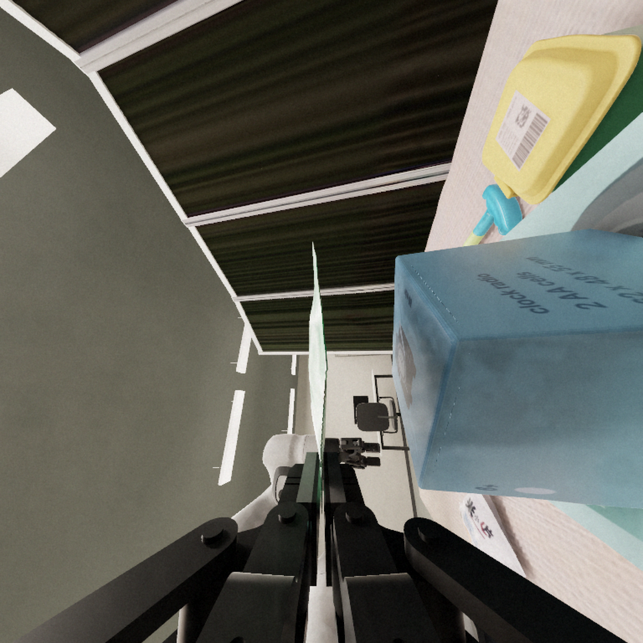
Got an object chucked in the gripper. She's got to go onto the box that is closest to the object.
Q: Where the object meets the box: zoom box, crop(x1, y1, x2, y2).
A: crop(150, 160, 550, 560)
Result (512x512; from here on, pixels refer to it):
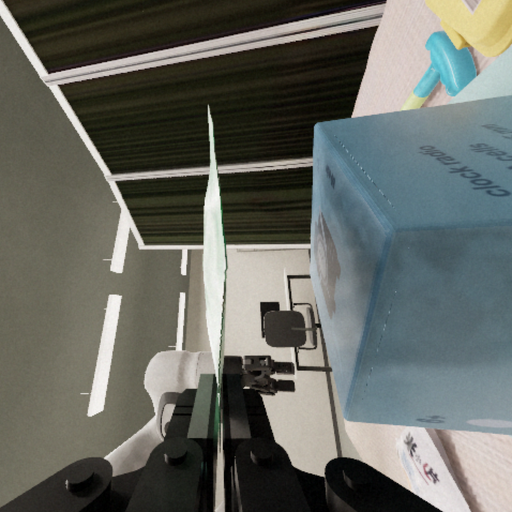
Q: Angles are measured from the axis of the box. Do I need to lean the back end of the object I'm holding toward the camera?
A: No.
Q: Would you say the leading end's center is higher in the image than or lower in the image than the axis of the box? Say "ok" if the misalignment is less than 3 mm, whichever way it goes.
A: ok
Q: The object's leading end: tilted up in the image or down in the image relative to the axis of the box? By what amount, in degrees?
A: 0°
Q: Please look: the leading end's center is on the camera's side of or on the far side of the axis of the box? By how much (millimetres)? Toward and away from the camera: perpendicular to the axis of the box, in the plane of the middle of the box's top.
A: 0.9 mm to the far side
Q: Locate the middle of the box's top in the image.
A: (326, 263)
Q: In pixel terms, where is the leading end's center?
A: (222, 266)
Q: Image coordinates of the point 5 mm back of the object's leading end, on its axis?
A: (209, 266)
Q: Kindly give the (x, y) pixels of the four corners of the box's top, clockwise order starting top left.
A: (312, 121), (388, 235), (342, 423), (308, 272)
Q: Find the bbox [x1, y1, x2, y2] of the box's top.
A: [308, 121, 388, 423]
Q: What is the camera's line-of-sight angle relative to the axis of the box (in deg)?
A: 79
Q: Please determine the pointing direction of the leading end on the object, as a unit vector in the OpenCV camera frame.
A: [1.00, -0.02, 0.04]
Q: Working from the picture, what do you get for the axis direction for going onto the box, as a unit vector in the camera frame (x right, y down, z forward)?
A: [0.98, -0.08, -0.19]
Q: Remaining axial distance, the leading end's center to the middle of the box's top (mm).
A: 39.8 mm
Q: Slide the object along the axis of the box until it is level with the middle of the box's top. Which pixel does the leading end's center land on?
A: (326, 262)
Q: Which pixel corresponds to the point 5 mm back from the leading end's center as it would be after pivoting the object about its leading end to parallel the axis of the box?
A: (210, 266)
